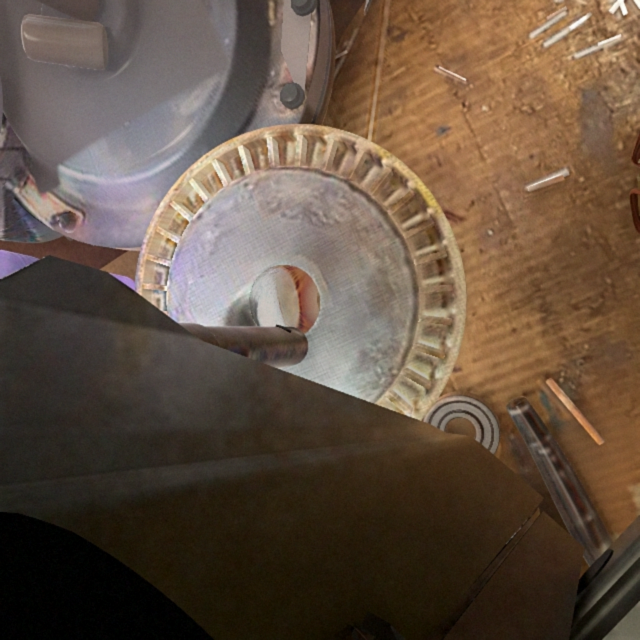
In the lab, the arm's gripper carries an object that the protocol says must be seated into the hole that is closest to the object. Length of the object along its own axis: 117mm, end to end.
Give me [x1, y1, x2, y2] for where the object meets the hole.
[170, 190, 470, 490]
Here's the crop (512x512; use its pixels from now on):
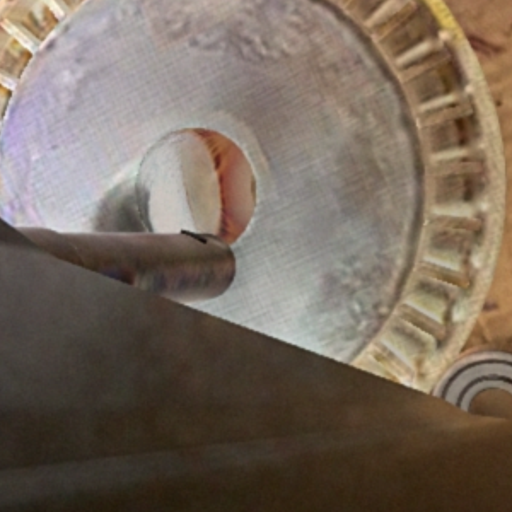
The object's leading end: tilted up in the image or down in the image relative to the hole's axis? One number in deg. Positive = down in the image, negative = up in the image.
3.9
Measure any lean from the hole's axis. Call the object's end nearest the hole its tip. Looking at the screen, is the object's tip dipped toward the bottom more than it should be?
Yes
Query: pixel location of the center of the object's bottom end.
x=205, y=266
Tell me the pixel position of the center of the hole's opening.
x=194, y=192
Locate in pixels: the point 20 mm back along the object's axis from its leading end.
x=169, y=269
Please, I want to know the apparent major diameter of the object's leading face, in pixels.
67
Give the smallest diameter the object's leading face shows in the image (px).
63
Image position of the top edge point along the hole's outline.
x=182, y=128
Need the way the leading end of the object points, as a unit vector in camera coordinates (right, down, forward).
[0.28, 0.01, 0.96]
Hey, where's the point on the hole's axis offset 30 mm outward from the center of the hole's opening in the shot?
x=137, y=196
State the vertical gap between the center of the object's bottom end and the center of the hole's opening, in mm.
2.9
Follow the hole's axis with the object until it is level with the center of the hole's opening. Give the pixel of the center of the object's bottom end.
x=209, y=264
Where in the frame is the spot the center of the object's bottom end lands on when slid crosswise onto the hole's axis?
x=190, y=192
